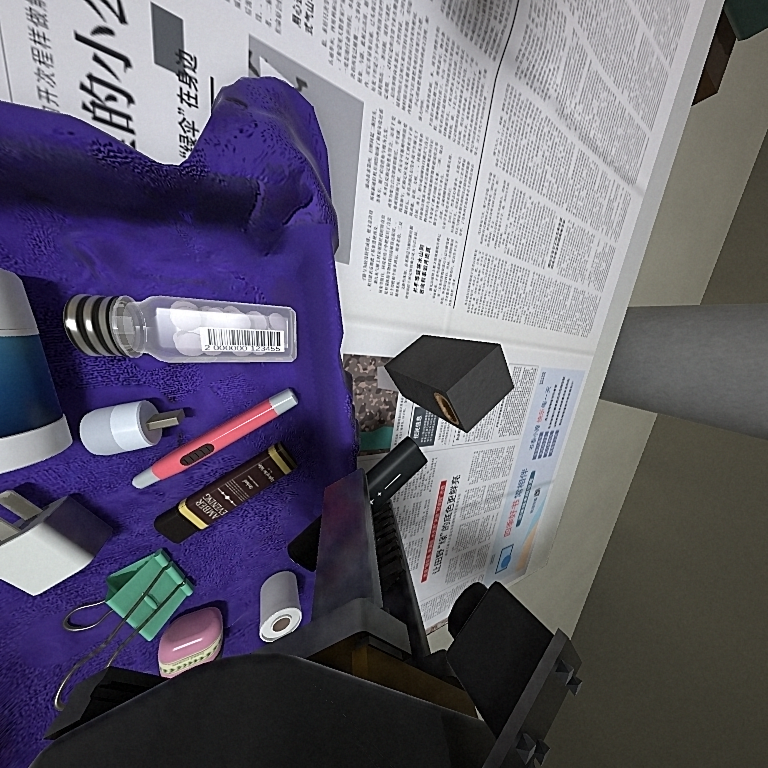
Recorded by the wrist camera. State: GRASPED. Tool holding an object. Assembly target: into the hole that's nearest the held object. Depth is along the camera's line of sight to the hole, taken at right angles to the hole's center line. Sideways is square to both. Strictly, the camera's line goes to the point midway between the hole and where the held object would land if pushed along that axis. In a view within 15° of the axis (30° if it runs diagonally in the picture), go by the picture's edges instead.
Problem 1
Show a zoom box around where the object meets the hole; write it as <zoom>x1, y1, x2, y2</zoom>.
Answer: <zoom>340, 370, 510, 540</zoom>
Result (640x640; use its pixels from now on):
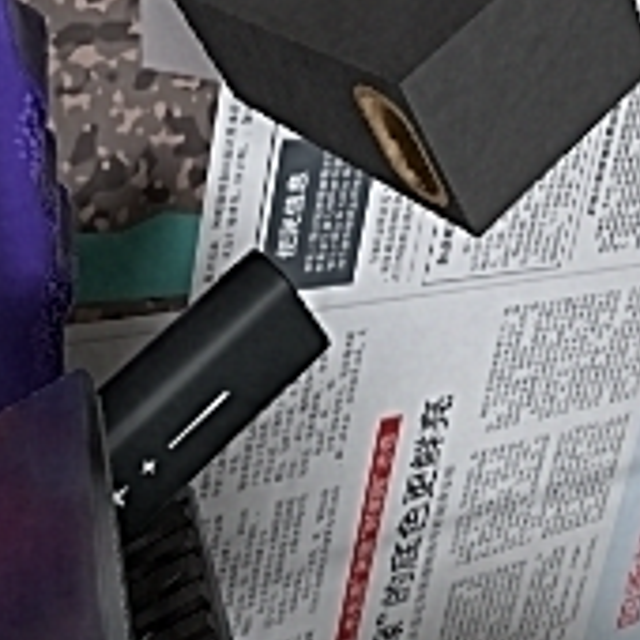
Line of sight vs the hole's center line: 71°
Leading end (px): (293, 296)
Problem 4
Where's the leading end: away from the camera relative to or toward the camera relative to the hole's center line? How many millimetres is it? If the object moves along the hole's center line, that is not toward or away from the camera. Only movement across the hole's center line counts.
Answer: Toward, 2.8 mm
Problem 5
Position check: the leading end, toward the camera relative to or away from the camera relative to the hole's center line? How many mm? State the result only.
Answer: Toward, 2.8 mm
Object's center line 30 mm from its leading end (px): (144, 435)
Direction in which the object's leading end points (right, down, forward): [0.75, -0.62, 0.20]
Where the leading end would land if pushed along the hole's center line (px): (430, 168)
